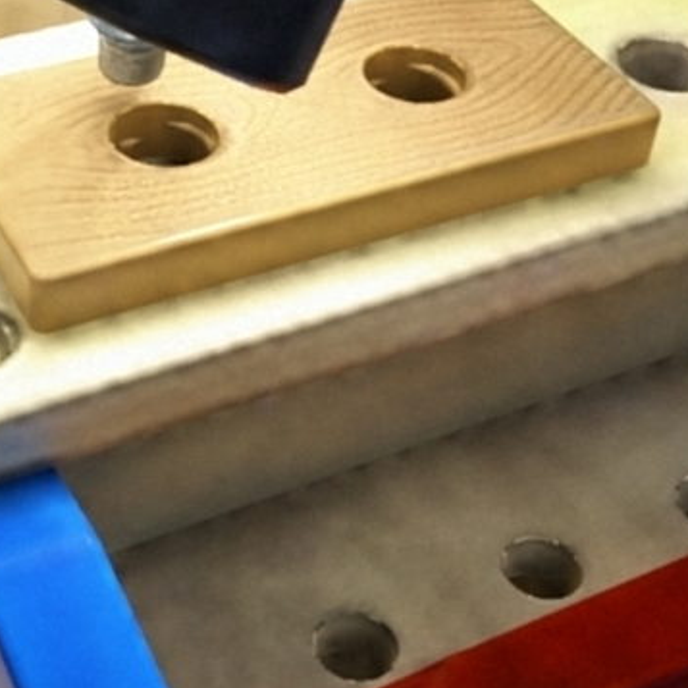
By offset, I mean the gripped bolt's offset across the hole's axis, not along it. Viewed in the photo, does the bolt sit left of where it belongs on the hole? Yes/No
Yes
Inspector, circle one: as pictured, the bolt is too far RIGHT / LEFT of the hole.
Left
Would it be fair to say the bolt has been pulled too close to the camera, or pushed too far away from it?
pushed
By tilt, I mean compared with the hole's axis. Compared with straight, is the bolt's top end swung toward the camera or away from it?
The top end is swung toward the camera.
